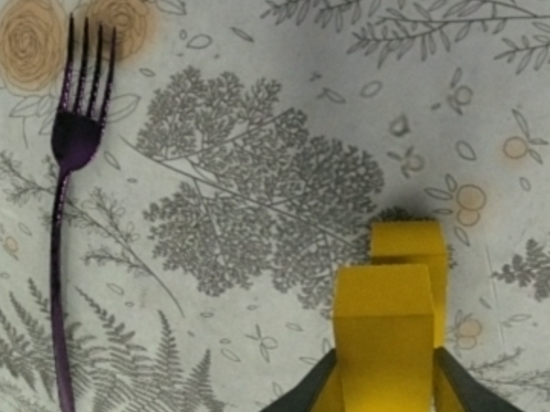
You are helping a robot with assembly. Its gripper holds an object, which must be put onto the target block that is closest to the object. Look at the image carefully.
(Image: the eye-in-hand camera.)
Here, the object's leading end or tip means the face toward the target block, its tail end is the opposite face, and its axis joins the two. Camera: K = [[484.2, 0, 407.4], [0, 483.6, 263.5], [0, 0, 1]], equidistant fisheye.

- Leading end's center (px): x=385, y=329
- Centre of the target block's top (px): x=410, y=316
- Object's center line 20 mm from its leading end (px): x=386, y=373
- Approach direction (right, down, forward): [-0.05, -0.52, 0.86]
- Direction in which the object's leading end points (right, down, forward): [-0.05, -0.53, 0.84]
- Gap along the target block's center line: 11.2 mm
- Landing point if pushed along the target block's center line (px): x=384, y=308
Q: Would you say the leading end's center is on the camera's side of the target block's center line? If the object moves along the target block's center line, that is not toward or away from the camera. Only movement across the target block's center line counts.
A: Yes
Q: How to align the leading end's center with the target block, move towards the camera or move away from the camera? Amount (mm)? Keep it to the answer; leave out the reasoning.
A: Away, 4.1 mm
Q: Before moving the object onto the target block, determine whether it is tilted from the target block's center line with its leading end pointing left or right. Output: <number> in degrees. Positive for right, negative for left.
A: +0.2
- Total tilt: 1.3°
